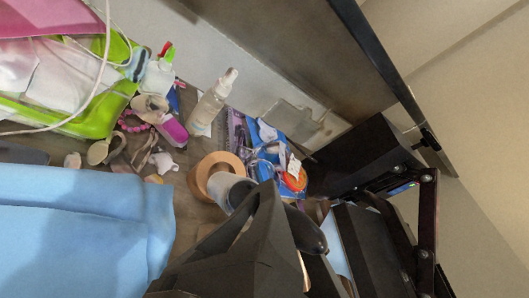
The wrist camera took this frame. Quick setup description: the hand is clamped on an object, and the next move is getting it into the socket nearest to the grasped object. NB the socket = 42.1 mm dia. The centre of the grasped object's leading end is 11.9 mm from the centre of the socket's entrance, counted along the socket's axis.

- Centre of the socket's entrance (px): (222, 176)
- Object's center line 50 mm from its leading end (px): (231, 192)
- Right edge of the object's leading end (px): (235, 185)
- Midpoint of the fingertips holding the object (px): (277, 194)
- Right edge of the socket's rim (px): (236, 175)
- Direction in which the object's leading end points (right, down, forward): [-0.35, -0.09, 0.93]
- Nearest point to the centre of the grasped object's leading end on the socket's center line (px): (223, 176)
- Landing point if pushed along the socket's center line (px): (220, 184)

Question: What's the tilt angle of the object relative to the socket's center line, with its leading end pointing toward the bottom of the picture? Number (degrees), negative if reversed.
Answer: -4

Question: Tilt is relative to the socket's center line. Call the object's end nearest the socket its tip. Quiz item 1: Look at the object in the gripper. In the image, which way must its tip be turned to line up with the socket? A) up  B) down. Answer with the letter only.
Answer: B

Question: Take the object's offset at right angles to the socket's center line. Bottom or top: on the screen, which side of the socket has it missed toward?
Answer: bottom

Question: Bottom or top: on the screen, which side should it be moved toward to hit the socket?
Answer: top

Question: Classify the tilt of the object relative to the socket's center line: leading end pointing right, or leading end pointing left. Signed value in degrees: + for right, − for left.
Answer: -3

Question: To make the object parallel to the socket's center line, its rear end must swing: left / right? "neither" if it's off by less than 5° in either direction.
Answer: neither
